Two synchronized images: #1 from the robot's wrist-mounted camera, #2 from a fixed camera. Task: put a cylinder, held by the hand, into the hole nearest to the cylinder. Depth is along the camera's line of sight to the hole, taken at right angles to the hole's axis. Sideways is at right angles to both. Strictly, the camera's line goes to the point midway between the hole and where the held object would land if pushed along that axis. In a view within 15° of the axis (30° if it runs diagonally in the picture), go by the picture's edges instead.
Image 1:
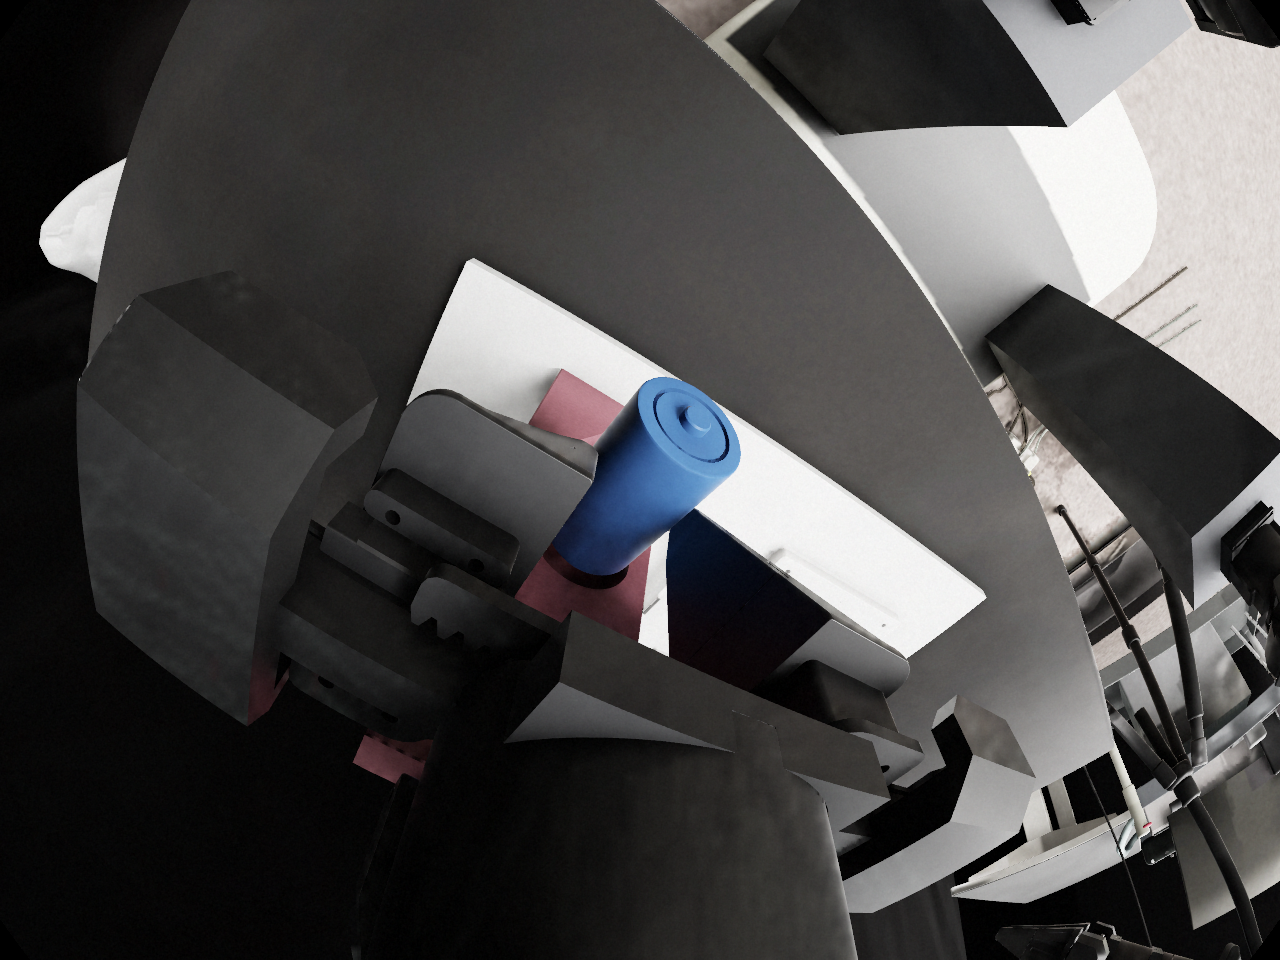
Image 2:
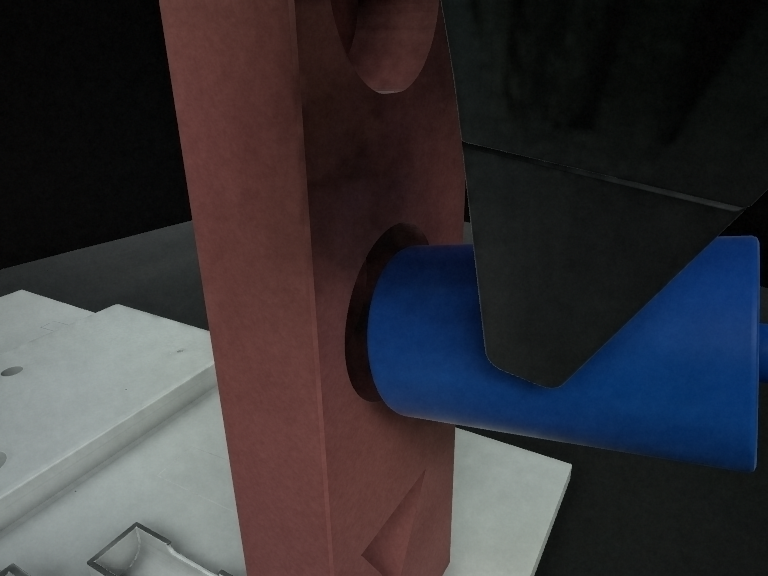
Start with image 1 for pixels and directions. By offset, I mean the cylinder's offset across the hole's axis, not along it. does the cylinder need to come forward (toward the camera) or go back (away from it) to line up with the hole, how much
forward, 2.8 mm
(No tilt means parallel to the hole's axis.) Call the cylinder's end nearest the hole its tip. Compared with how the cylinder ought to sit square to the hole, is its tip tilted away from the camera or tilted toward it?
Away from the camera
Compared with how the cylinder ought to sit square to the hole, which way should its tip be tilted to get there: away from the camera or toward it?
Toward it
